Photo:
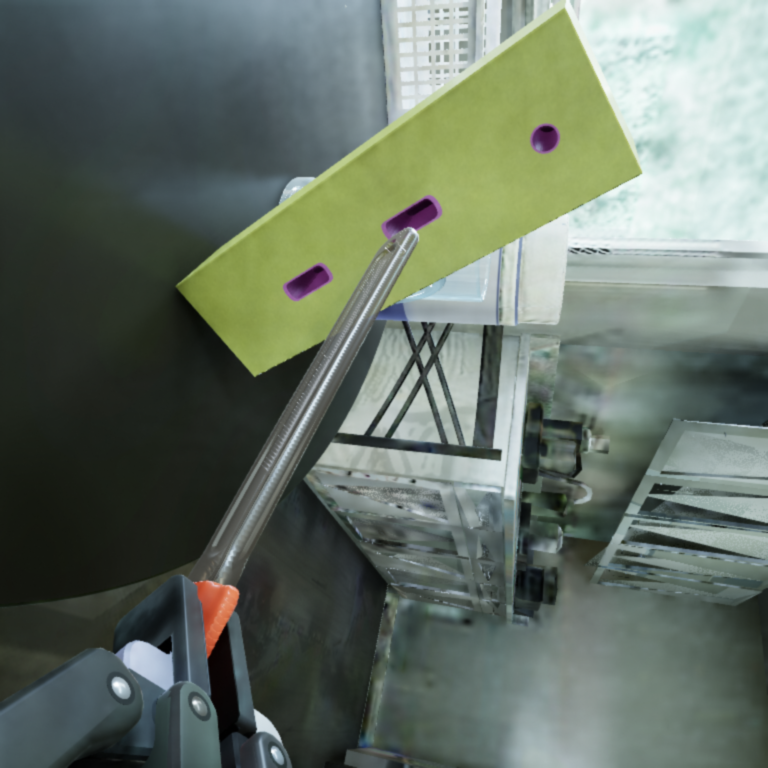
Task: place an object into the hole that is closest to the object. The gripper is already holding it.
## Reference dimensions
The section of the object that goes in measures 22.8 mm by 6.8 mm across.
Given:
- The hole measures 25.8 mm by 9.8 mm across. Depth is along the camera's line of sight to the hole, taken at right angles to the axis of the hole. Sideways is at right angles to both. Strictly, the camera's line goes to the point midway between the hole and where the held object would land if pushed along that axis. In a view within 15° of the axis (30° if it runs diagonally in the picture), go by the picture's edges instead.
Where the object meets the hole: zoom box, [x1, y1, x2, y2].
[320, 170, 500, 350]
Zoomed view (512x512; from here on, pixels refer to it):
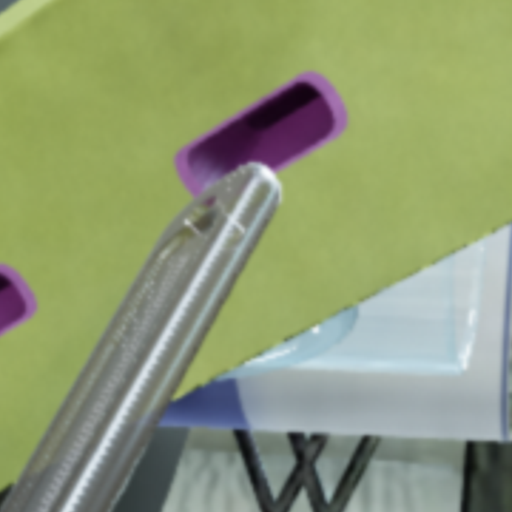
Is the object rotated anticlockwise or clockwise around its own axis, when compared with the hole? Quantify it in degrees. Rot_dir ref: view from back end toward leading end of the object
anticlockwise, 4°
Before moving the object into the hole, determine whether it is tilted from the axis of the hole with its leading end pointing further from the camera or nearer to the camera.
nearer
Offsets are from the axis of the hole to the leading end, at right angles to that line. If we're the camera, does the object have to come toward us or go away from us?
toward us
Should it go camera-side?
Yes.
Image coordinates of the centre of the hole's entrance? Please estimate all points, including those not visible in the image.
(259, 141)
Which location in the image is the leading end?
(236, 188)
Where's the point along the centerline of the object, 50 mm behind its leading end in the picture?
(124, 381)
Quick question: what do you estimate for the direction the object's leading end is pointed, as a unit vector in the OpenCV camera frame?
[0.33, -0.69, 0.64]
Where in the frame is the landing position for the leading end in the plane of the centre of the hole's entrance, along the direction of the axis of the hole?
(249, 166)
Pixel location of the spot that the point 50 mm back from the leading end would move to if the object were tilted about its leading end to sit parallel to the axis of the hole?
(152, 334)
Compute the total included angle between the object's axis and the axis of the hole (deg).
11°
